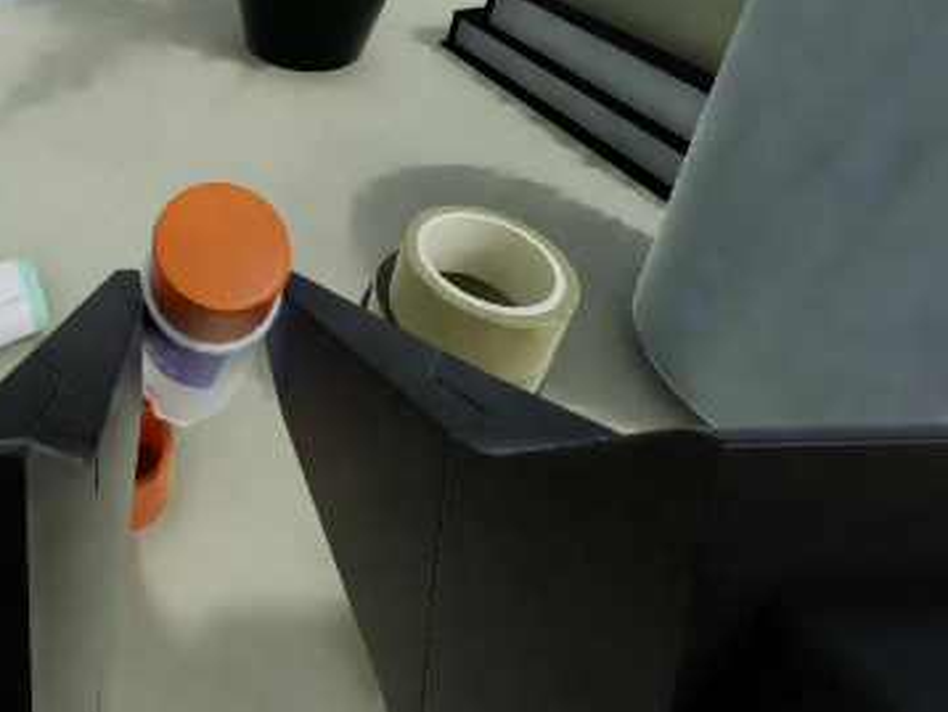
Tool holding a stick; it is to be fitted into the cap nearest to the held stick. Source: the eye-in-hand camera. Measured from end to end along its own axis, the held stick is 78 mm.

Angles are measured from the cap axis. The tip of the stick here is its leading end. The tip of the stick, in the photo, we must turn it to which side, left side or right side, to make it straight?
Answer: right
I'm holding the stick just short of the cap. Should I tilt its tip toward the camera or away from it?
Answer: Toward the camera.
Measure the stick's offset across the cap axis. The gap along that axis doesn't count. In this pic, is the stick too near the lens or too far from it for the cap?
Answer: Too far
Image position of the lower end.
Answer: (180, 385)
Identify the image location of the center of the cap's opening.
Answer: (125, 438)
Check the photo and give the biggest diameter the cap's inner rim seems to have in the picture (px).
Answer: 84
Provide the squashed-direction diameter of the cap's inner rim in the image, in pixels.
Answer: 80
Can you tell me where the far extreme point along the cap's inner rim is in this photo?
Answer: (126, 399)
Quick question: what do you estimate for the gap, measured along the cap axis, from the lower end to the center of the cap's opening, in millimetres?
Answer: 7.9
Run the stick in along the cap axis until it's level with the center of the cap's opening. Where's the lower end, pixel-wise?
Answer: (180, 405)
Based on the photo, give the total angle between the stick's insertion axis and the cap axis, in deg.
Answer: 21
